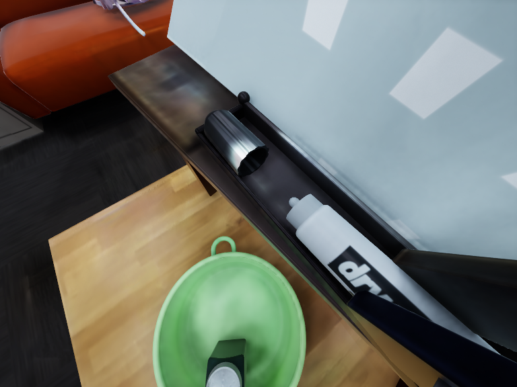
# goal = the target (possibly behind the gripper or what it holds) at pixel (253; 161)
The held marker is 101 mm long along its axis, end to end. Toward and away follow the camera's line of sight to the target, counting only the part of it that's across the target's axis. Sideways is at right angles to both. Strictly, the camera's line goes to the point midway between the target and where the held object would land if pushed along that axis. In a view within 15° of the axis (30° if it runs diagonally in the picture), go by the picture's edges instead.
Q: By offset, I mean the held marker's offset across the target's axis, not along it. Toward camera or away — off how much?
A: 1.6 mm away from the camera.
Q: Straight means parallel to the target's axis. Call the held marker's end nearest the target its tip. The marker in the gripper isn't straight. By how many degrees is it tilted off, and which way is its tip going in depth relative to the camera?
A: 5.9°, tip away from the camera
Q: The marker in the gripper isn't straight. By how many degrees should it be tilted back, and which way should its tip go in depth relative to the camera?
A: 5.9°, tip toward the camera
